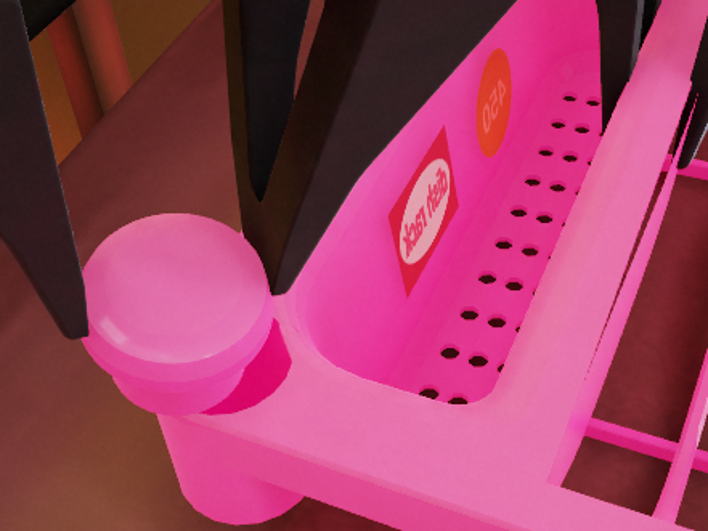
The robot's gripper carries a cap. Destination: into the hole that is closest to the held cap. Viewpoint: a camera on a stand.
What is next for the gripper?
Swing the cap's back end 7 deg left and 11 deg farther from the camera, pivoting on its leading end. Move the cap 7.4 mm right and 4.4 mm farther from the camera. Then push it straight in.
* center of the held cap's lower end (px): (178, 355)
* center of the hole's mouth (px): (225, 359)
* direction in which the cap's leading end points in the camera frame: [-0.08, 0.60, 0.80]
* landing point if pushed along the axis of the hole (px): (188, 389)
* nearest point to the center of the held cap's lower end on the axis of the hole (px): (216, 324)
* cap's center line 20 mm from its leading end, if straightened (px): (153, 269)
